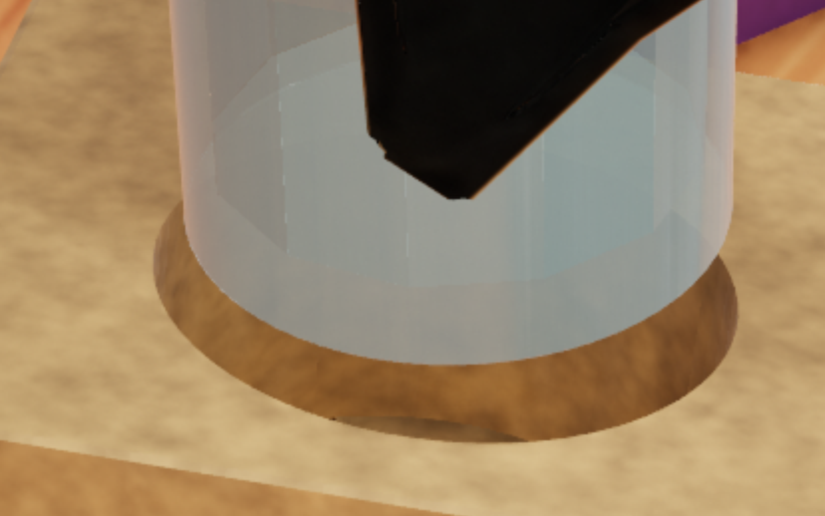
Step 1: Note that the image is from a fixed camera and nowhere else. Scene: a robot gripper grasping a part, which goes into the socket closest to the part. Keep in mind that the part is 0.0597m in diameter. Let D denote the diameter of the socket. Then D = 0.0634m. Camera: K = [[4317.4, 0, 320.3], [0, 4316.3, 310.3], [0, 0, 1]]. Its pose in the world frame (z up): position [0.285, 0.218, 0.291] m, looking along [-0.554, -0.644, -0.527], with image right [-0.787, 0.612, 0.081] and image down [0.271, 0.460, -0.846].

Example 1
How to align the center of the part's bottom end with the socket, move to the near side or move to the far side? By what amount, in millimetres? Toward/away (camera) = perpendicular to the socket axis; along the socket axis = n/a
Near side, 8.5 mm
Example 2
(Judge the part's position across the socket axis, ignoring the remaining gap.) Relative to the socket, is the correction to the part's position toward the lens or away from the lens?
Toward the lens
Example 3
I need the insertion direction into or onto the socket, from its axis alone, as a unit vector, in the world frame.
[0.00, 0.00, -1.00]
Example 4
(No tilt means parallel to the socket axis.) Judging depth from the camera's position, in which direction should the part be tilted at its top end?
Away from the camera's position
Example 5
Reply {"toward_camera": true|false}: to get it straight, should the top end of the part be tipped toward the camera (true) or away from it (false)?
{"toward_camera": false}
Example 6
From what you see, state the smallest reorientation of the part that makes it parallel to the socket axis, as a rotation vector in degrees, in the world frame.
[-1, -8, 0]
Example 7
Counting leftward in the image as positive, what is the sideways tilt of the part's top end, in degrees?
6°
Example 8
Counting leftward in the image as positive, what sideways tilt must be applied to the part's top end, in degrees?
-6°
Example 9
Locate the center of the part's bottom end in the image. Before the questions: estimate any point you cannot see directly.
(457,200)
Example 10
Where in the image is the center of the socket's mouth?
(446,279)
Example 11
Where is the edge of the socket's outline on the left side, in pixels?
(154,246)
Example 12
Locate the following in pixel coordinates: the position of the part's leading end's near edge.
(441,366)
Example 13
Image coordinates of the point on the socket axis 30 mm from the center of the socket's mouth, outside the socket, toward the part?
(473,34)
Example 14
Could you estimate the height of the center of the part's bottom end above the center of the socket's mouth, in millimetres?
5.0 mm
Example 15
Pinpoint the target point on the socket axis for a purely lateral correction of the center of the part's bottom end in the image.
(450,239)
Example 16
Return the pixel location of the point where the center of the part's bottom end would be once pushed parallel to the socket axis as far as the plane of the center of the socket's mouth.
(453,239)
